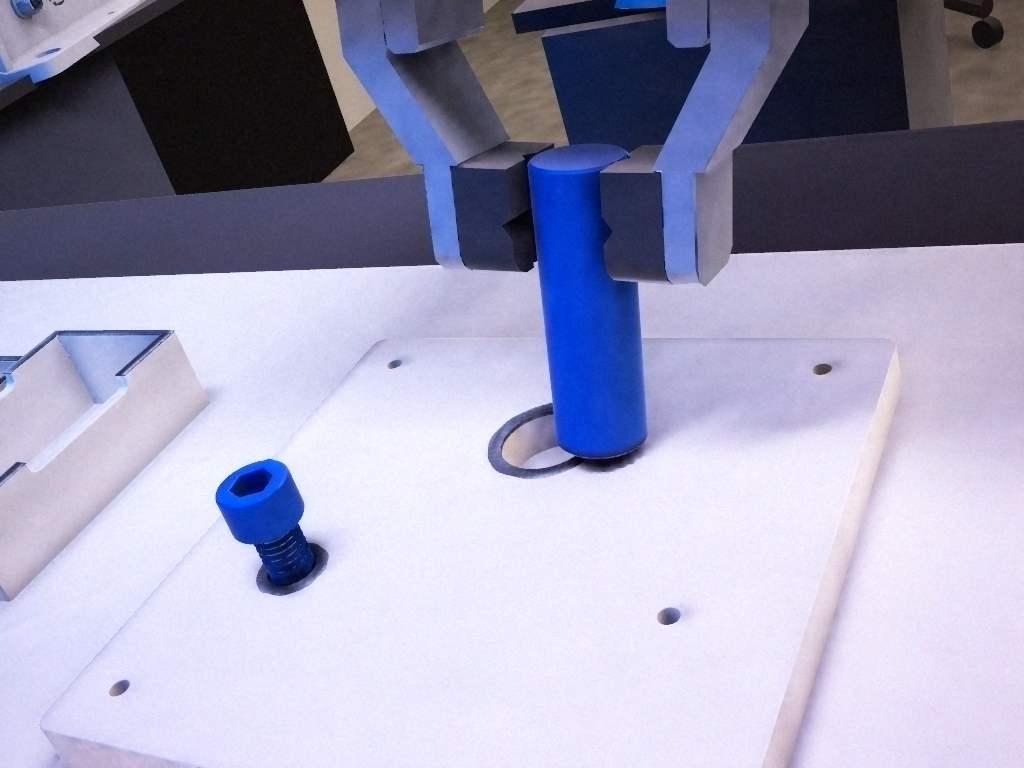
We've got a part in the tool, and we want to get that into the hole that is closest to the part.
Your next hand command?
Tilt the part's top 10° to the left and 5° nearer to the camera, pivoting on its leading end. Shift the part 9.3 mm to the left and 7.3 mm further from the camera. Then guide it straight in.
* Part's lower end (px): (602, 437)
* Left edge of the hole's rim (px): (500, 452)
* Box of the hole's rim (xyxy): [501, 410, 594, 469]
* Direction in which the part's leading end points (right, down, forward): [0.11, 0.90, 0.43]
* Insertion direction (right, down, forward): [0.27, 0.82, 0.51]
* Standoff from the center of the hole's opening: 1.9 mm
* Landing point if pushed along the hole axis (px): (604, 446)
